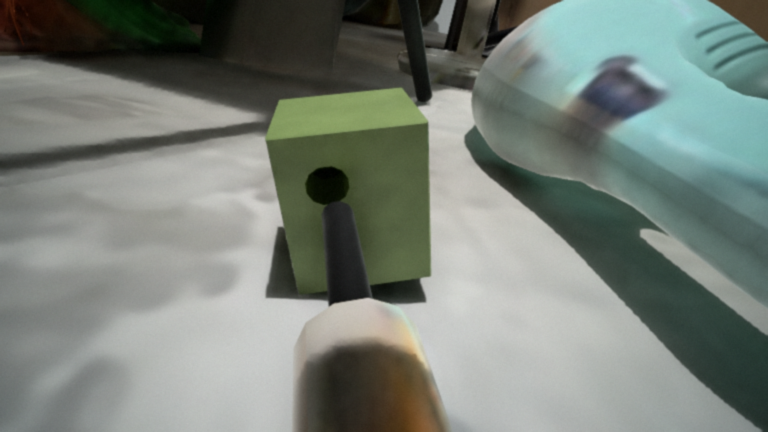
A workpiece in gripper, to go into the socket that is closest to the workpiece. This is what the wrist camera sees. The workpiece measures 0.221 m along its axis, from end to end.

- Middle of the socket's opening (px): [327, 186]
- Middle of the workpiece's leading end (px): [337, 213]
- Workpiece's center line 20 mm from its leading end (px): [340, 266]
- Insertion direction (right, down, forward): [-0.13, -0.47, 0.87]
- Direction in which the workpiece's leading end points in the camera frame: [-0.12, -0.47, 0.87]
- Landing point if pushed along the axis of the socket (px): [336, 200]
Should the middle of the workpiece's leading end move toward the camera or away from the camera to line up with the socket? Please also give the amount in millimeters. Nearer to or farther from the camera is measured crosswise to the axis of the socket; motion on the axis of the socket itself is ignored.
3.8 mm toward
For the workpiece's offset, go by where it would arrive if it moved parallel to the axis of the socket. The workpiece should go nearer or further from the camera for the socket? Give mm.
Nearer, 3.8 mm.
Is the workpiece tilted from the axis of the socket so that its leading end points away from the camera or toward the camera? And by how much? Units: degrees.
0 degrees
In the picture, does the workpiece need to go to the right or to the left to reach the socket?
It needs to go to the left.
